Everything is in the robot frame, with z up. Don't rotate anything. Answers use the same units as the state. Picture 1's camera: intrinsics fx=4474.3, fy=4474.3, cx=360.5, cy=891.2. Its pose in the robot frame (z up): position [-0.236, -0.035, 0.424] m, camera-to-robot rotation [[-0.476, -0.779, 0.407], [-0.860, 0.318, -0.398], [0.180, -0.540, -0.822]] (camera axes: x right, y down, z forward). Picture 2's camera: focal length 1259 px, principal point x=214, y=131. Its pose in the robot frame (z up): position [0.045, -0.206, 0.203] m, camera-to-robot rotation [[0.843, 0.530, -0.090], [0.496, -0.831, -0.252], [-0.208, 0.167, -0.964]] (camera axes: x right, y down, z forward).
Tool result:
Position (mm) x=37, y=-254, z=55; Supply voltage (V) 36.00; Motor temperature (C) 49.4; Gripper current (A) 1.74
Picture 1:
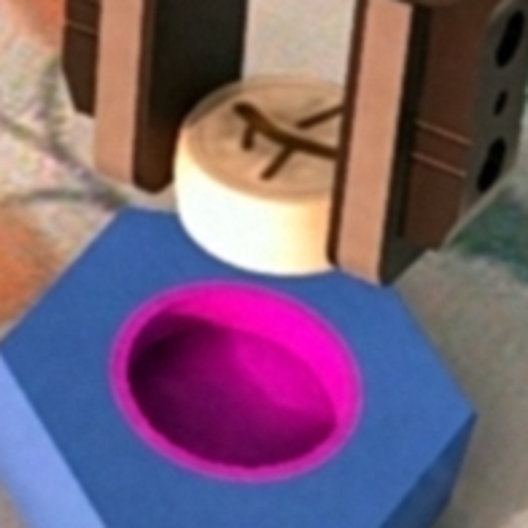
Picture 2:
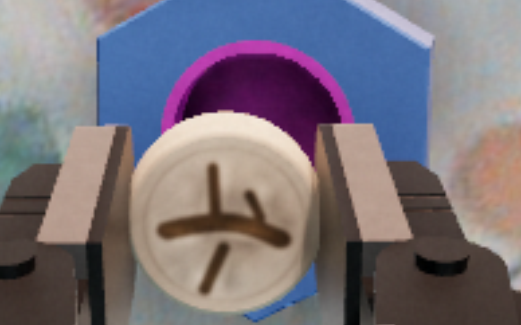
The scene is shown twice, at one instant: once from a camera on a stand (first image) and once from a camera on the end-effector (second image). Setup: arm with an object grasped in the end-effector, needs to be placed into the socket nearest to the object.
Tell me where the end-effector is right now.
x=37, y=-254, z=55
